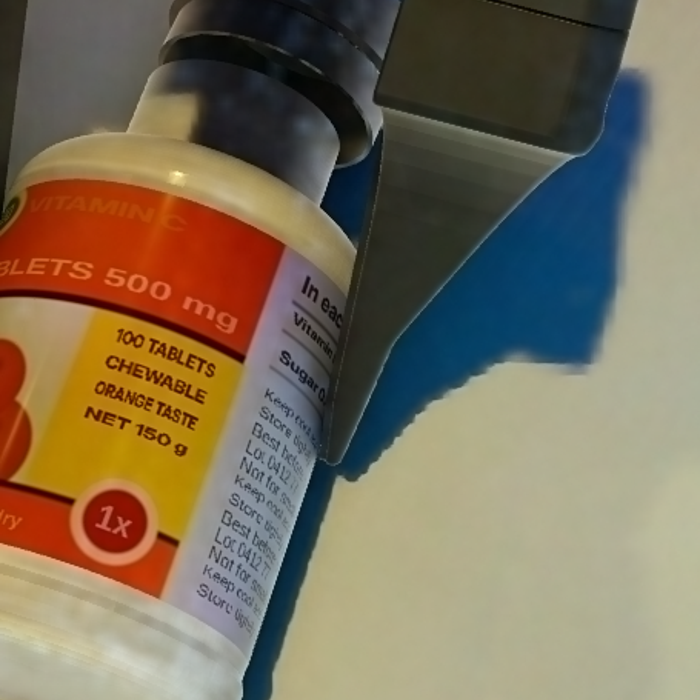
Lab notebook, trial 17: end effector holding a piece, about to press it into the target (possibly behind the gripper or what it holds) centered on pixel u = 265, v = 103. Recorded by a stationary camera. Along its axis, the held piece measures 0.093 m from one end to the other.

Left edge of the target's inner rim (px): (163, 54)
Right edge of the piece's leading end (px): (336, 157)
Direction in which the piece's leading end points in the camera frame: [0.26, -0.87, 0.42]

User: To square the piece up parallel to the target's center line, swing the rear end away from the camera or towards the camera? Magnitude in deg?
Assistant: Away, 1°

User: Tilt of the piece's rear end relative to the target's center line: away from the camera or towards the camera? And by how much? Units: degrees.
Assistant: Towards, 1°
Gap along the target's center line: 0.0029 m
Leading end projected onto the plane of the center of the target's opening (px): (250, 104)
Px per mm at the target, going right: 6.4

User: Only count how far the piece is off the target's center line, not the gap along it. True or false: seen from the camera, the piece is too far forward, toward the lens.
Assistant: False

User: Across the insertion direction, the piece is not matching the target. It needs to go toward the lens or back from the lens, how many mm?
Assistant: Toward the lens, 2.6 mm.
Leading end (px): (243, 119)

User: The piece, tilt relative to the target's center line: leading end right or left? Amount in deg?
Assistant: Left, 4°

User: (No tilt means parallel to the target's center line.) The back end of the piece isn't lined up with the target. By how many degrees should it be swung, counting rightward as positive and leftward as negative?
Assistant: -4°
